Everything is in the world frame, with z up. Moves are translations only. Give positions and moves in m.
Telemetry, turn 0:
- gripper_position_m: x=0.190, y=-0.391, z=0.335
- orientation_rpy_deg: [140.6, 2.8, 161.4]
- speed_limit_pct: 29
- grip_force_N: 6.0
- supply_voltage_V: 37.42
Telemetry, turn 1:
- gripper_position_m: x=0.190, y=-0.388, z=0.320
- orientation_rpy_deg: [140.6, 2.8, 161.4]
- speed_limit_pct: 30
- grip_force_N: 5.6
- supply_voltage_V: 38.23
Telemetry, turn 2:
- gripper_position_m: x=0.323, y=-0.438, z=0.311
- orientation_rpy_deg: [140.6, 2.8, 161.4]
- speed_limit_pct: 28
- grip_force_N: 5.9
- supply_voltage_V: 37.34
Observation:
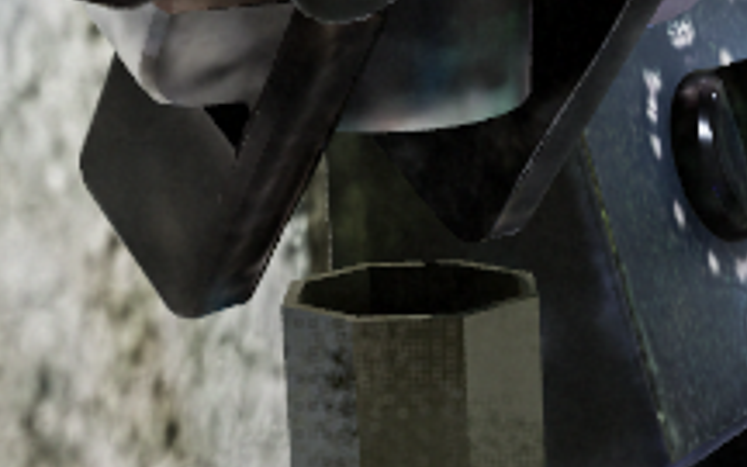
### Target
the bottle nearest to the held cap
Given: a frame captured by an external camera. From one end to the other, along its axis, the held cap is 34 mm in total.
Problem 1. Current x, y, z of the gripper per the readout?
x=0.323, y=-0.438, z=0.311
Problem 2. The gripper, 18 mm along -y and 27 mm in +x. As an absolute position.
x=0.350, y=-0.456, z=0.311
